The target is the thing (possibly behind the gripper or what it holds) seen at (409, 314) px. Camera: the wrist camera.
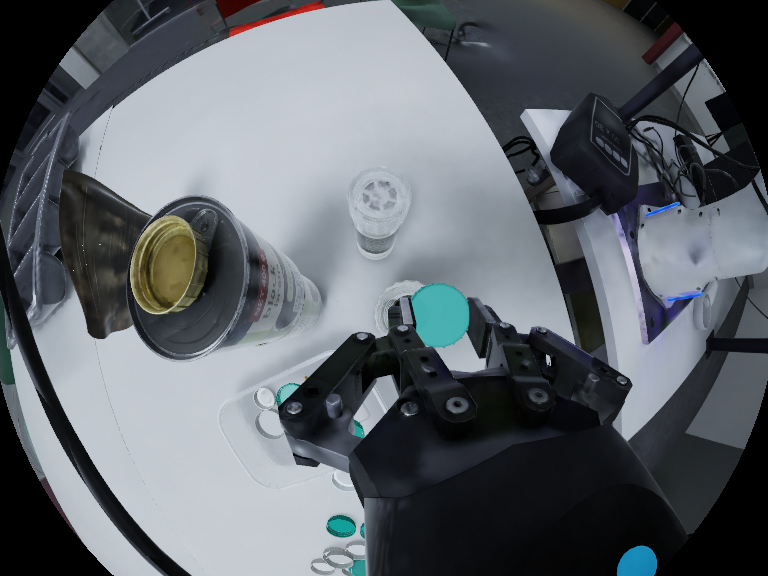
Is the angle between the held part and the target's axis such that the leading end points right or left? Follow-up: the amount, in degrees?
right, 4°
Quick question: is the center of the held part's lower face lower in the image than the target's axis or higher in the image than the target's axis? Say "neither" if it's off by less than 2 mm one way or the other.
neither
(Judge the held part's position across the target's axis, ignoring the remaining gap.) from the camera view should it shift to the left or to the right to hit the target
to the left
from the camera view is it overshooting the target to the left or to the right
to the right
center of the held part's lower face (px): [436, 315]
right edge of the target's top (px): [444, 314]
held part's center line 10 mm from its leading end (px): [439, 315]
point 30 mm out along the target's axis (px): [417, 314]
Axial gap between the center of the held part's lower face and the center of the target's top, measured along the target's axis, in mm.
Can't tell exactly when looking along the axis: roughly 6 to 25 mm. A side view would help.
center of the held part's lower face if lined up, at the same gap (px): [412, 314]
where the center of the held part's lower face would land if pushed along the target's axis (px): [433, 315]
